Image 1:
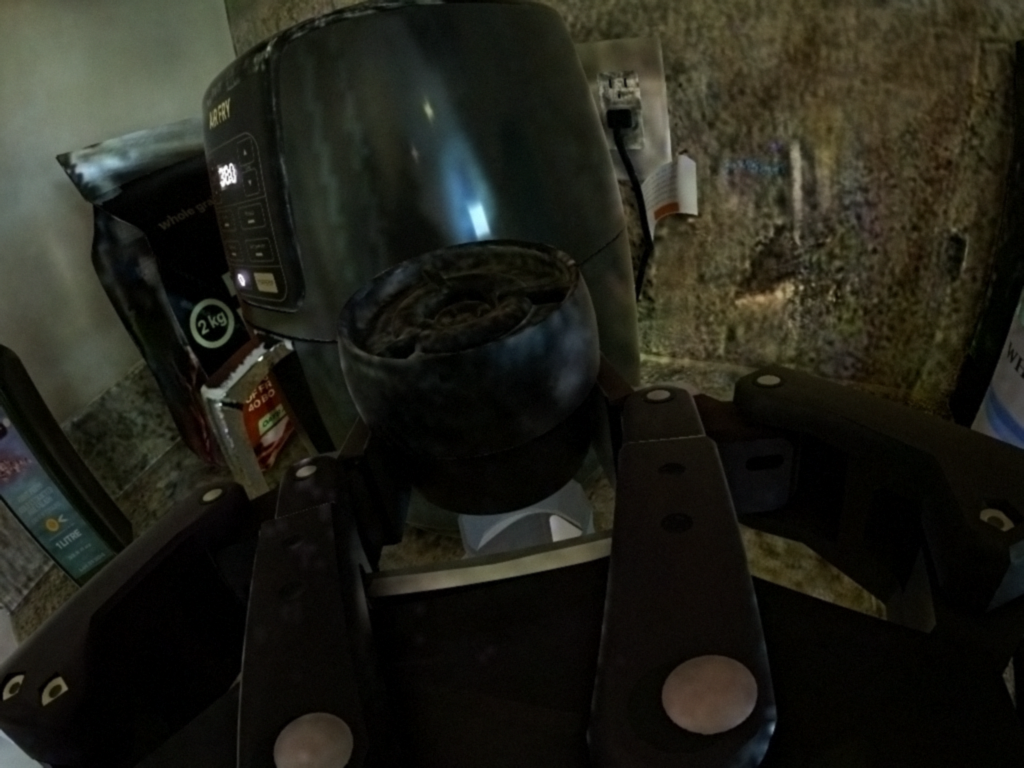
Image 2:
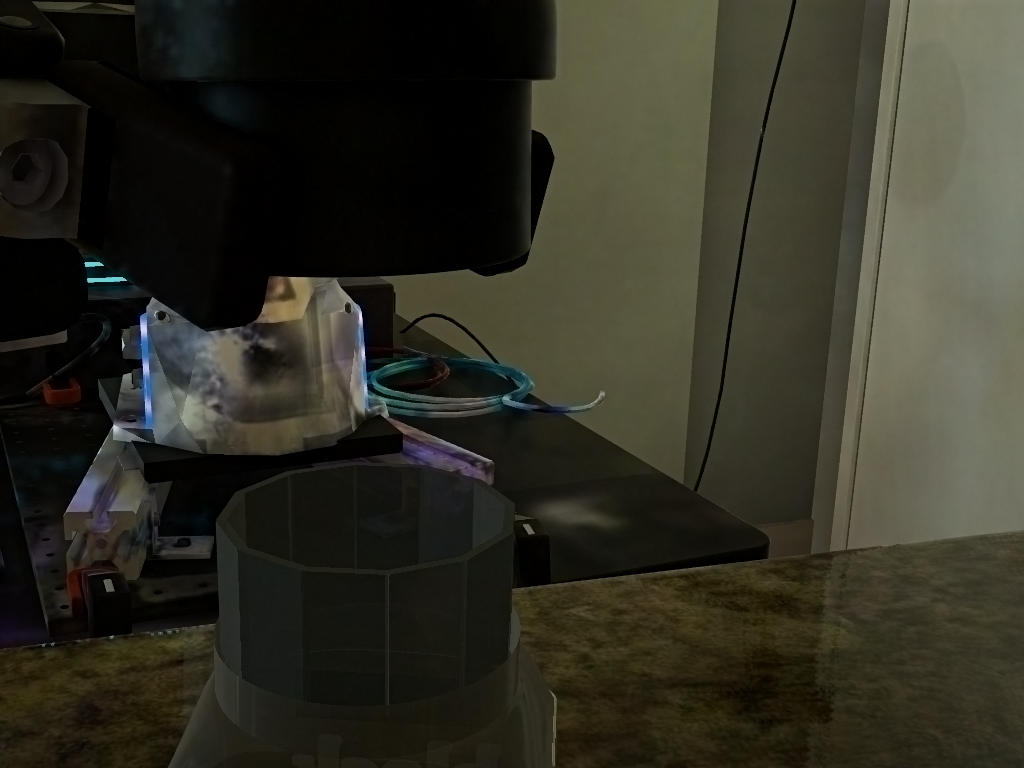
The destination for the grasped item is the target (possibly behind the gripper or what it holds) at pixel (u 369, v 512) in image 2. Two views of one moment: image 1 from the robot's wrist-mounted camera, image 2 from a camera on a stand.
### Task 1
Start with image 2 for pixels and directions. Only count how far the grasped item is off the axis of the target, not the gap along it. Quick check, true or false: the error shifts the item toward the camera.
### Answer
False

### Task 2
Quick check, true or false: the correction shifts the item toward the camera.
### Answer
True

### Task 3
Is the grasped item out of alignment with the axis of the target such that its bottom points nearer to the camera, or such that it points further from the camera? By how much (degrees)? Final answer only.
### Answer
Nearer, 3 degrees

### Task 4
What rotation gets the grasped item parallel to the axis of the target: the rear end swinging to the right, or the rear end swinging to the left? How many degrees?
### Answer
Right, 2 degrees

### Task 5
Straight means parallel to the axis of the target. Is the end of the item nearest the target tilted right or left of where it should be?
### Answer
right

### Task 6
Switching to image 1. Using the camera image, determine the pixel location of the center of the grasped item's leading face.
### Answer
(496,441)

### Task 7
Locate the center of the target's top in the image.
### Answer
(524,514)

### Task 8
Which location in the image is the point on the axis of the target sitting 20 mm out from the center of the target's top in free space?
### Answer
(513,468)

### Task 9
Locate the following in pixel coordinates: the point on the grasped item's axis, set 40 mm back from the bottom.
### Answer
(458,296)

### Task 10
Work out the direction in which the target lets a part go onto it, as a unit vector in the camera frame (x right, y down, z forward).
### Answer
[0.16, 0.81, 0.56]

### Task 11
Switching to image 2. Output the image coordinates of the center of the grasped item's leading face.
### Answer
(356,252)

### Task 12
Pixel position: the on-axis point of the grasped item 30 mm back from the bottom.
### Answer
(348,19)

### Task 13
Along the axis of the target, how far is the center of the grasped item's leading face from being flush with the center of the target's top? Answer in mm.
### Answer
35 mm

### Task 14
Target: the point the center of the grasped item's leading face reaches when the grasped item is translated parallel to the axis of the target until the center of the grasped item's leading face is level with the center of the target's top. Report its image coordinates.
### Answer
(357,497)

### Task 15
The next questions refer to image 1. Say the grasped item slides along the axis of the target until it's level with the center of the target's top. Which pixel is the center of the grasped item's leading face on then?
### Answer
(517,528)

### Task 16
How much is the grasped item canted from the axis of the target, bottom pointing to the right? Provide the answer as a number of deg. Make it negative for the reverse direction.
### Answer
1
